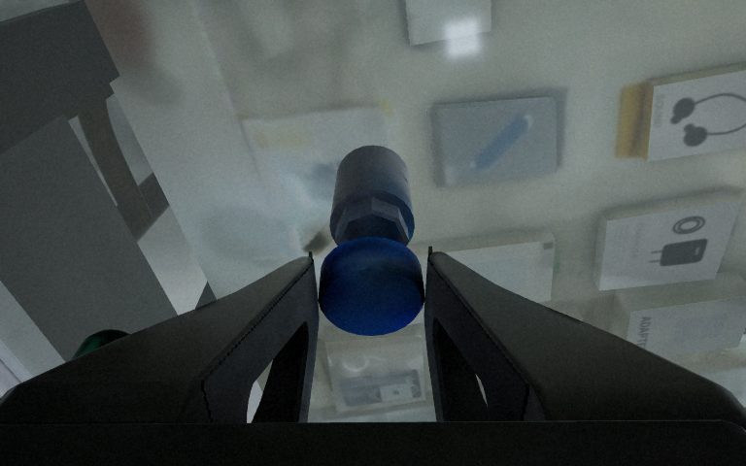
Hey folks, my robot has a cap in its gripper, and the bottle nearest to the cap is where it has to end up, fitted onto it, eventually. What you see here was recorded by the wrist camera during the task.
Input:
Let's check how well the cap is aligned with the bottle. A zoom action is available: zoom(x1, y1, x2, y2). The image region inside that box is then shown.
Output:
zoom(270, 160, 430, 320)
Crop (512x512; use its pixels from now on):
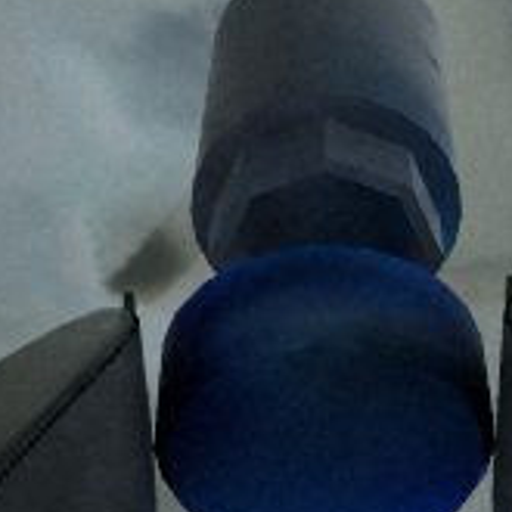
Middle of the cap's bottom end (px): (322, 368)
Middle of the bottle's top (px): (325, 258)
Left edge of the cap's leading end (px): (159, 369)
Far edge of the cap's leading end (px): (320, 476)
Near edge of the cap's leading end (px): (324, 244)
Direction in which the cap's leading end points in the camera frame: [-0.02, -0.64, 0.77]
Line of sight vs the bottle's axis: 35°
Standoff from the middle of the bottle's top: 15 mm
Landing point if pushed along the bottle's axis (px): (324, 259)
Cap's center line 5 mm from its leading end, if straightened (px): (322, 408)
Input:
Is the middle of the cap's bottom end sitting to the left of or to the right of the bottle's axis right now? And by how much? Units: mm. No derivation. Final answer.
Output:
0 mm
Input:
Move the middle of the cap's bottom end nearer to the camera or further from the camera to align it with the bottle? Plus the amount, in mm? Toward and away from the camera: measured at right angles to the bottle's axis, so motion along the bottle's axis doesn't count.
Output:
0 mm
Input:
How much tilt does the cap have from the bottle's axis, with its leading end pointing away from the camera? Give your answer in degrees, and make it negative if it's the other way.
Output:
-6
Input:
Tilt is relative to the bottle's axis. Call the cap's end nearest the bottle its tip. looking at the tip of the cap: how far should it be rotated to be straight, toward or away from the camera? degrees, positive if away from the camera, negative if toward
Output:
+6°
